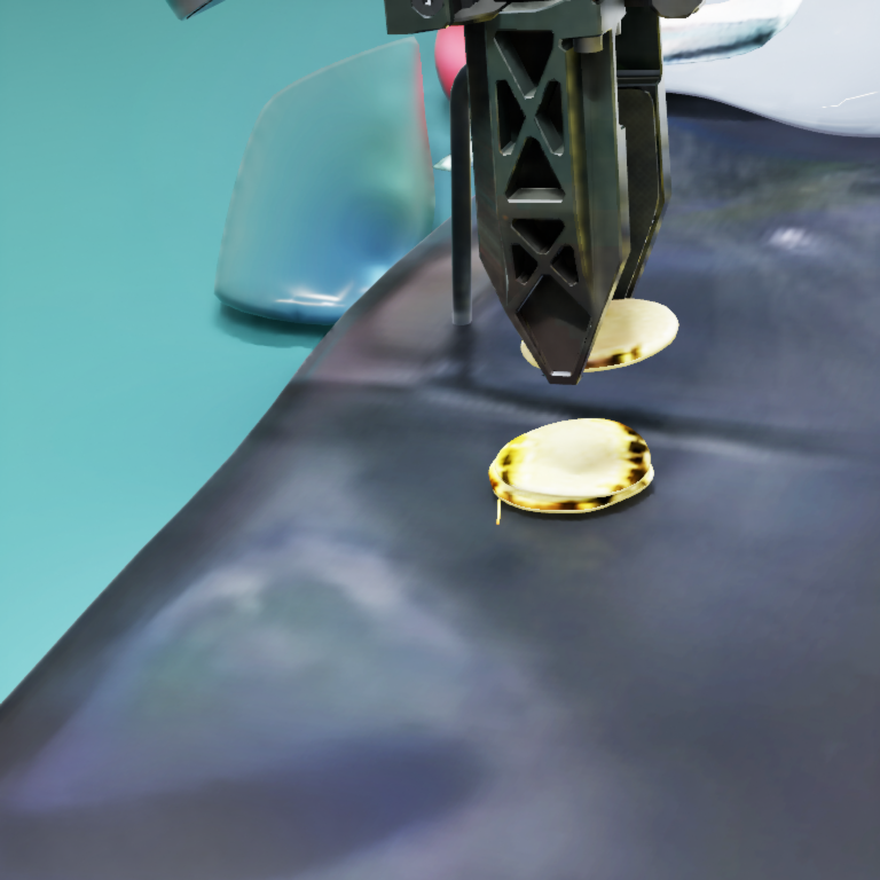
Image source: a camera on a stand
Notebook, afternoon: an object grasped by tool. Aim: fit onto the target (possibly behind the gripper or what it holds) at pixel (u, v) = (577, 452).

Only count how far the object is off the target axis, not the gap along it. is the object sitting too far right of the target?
yes
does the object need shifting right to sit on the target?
no
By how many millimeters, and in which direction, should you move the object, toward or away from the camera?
1.3 mm away from the camera
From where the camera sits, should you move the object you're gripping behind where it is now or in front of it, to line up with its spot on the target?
Behind
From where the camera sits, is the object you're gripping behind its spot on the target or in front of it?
In front
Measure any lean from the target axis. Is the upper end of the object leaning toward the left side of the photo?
Yes
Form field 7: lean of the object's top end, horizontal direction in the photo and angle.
Left, 7°
